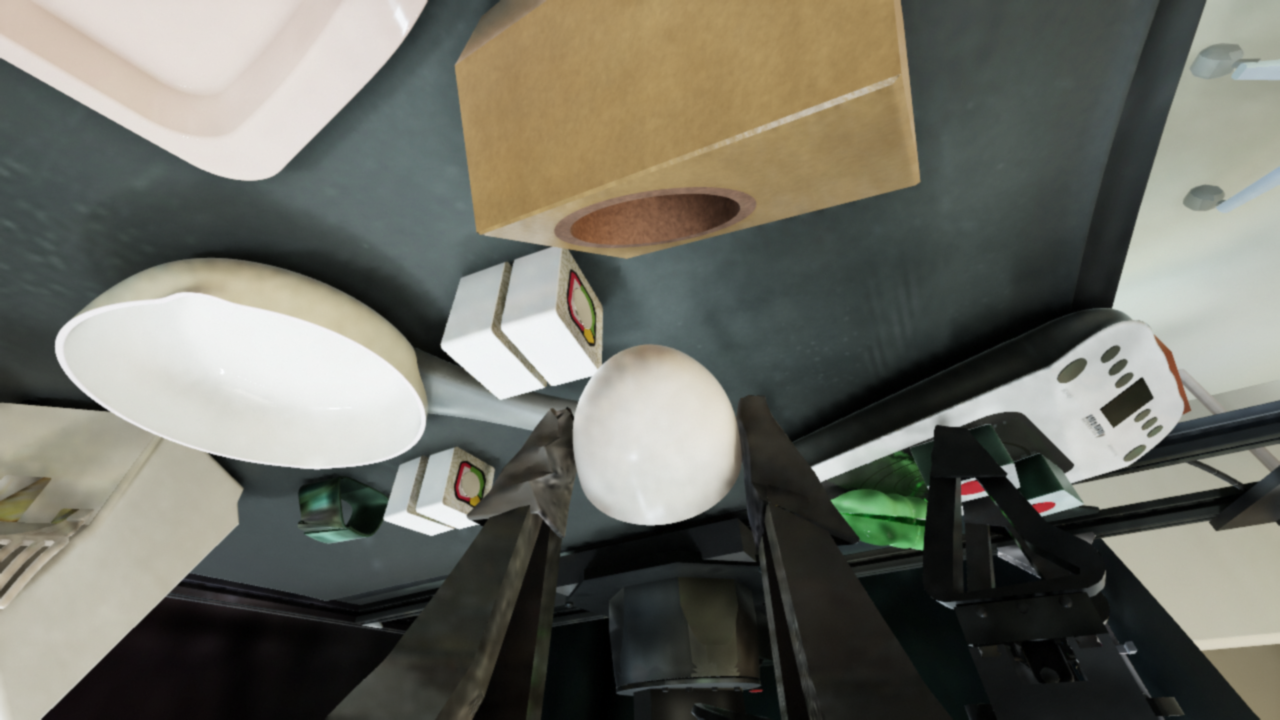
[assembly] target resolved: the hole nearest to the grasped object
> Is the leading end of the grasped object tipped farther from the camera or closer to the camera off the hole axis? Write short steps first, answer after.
If it were straight, the grasped object would be seen about 91° from end-on
It's seen about 122° from end-on
Its tail end leans 122 - 91 = 31° farther from the camera, so its leading end points closer to the camera
So: closer
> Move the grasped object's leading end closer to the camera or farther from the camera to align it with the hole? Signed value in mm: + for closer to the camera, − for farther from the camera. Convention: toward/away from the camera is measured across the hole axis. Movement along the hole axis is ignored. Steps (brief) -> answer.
Leading end at [640, 355], hole at [654, 223]
Gap along the axis ≈ 29.4 mm
Pushed straight in, it lands at [623, 214]
Its miss has a component of 13.4 px closer to the camera
Scale that way ≈ 1.26 px/mm
Offset = 13.4 / 1.26 = 10.6 mm
So: -10.6
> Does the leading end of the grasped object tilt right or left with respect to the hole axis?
left
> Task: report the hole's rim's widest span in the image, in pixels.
171 px
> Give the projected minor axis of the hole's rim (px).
45 px
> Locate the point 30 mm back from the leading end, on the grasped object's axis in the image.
[659, 458]
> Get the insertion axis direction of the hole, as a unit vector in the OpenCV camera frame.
[-0.12, -0.99, -0.03]
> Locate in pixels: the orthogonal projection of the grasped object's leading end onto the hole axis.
[670, 350]
